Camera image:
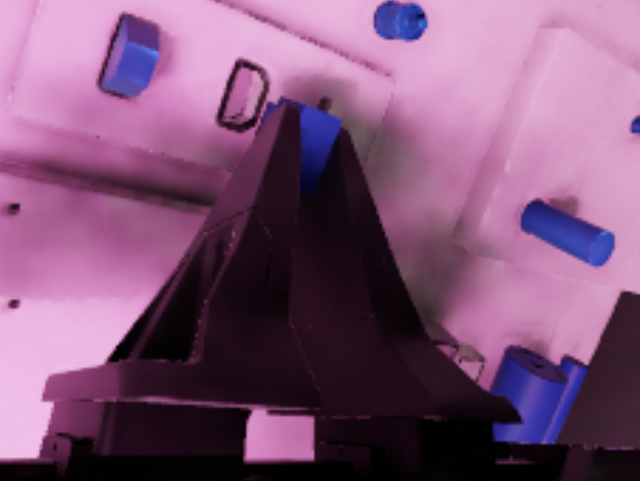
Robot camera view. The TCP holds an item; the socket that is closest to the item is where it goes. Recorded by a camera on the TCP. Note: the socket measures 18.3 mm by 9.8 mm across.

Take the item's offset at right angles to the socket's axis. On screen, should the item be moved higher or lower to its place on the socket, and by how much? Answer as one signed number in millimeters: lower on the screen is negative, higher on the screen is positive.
+6.5 mm
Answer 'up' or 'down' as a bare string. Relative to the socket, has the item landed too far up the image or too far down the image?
down
